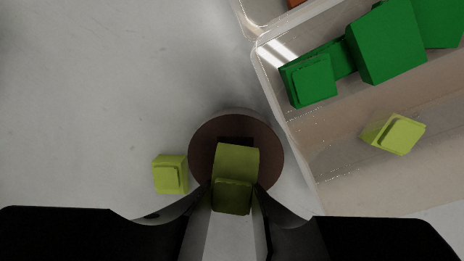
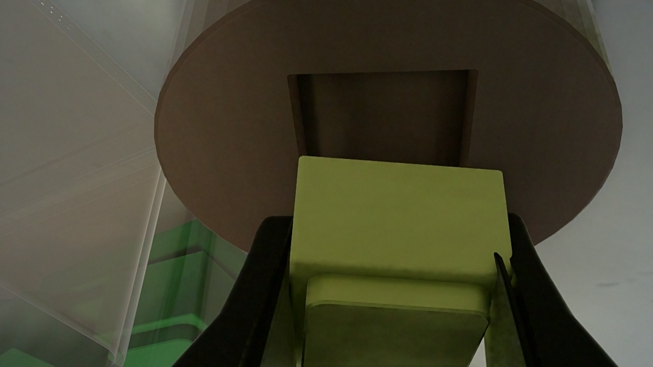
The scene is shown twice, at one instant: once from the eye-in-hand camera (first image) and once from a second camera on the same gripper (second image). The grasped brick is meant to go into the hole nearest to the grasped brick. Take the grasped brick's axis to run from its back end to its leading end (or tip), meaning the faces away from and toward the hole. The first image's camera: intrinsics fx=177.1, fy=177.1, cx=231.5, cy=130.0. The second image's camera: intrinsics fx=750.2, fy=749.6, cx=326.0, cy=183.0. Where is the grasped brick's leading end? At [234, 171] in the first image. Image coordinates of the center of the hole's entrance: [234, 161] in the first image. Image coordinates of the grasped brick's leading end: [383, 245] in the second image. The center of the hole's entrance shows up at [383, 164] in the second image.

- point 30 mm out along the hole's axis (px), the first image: [232, 180]
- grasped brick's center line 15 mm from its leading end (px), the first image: [233, 182]
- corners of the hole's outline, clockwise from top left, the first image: [216, 136], [254, 137], [251, 184], [217, 182]
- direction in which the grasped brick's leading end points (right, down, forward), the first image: [0.05, -0.31, 0.95]
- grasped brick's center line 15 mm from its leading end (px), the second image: [383, 320]
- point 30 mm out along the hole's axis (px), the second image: [385, 298]
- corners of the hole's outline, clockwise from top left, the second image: [286, 74], [478, 69], [459, 235], [310, 237]
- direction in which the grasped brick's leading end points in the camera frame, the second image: [0.05, -0.79, 0.61]
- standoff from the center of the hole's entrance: 18.6 mm
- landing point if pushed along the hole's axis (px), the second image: [382, 167]
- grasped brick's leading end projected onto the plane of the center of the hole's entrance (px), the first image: [235, 160]
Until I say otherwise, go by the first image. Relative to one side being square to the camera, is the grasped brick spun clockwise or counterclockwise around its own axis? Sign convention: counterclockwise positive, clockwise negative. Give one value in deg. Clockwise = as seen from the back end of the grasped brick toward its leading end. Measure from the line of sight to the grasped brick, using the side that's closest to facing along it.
-4
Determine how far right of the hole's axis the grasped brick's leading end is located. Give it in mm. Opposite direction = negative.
+0.2
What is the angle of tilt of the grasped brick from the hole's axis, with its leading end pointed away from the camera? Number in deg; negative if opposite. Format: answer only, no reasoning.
+1
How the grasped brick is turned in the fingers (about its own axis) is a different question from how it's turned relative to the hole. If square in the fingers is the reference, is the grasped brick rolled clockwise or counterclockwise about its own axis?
clockwise
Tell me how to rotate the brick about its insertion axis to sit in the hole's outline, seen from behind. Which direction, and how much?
Counterclockwise, 7 degrees
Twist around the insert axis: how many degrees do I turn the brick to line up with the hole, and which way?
7°, counterclockwise
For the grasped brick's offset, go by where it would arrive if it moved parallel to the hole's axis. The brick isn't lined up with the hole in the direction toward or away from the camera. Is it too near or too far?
Too near
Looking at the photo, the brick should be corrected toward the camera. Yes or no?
No
